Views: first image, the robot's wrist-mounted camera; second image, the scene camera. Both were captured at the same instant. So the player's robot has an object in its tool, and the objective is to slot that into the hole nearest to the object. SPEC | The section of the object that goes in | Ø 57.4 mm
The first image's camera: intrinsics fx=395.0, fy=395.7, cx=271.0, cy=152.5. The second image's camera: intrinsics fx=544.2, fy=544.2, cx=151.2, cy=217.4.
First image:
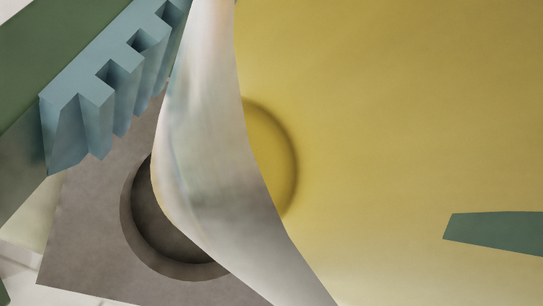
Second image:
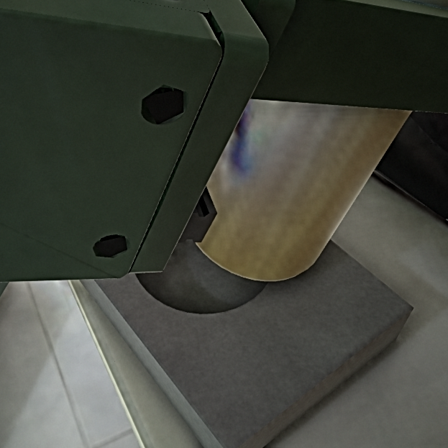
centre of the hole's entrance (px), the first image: [196, 209]
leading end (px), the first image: [227, 169]
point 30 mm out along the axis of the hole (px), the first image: [193, 228]
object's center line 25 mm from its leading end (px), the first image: [245, 164]
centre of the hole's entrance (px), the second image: [202, 251]
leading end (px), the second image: [251, 225]
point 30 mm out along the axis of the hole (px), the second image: [202, 202]
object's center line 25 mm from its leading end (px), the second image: [272, 183]
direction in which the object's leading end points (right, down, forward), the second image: [-0.18, 0.64, 0.74]
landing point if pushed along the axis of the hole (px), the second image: [249, 238]
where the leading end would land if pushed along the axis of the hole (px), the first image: [227, 167]
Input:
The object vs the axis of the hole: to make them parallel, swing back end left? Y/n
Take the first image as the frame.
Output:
yes
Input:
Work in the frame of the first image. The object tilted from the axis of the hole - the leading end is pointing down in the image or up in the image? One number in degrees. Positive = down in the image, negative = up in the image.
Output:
9
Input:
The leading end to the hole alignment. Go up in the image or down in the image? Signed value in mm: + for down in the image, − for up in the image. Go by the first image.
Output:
16.9
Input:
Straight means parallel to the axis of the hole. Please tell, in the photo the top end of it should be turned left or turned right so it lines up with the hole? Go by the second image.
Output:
left
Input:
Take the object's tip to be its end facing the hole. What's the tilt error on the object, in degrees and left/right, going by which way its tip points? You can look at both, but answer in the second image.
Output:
14° left
